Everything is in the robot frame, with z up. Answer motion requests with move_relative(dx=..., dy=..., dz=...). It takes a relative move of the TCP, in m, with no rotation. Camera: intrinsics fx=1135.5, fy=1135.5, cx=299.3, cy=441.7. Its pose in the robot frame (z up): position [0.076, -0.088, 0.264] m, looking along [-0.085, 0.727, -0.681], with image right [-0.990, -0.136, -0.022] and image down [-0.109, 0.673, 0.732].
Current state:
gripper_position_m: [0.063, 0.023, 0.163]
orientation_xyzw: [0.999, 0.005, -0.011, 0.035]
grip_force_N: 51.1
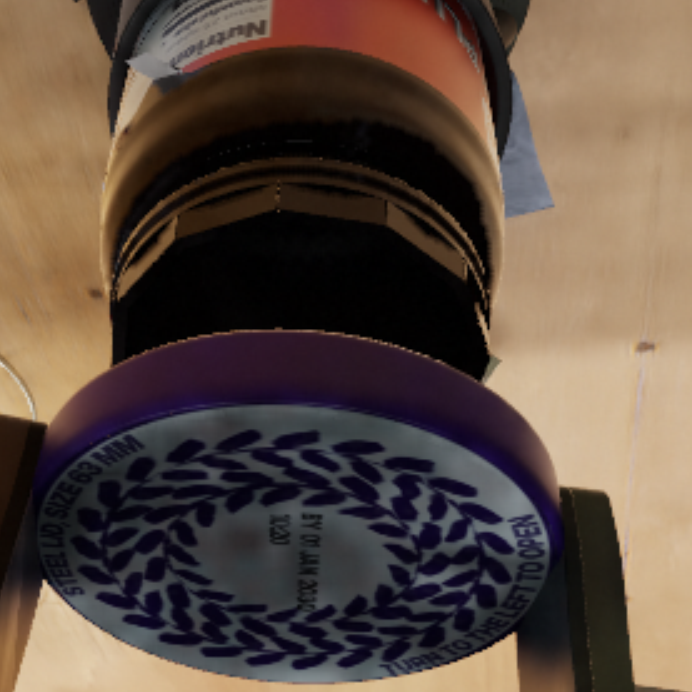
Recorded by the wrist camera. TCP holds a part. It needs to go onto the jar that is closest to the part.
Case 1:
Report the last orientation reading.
[0.999, 0.005, -0.011, 0.035]
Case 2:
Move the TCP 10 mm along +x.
move_relative(dx=0.010, dy=0.000, dz=0.000)
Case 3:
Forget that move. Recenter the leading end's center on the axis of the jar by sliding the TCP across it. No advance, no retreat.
move_relative(dx=-0.001, dy=0.010, dz=0.000)
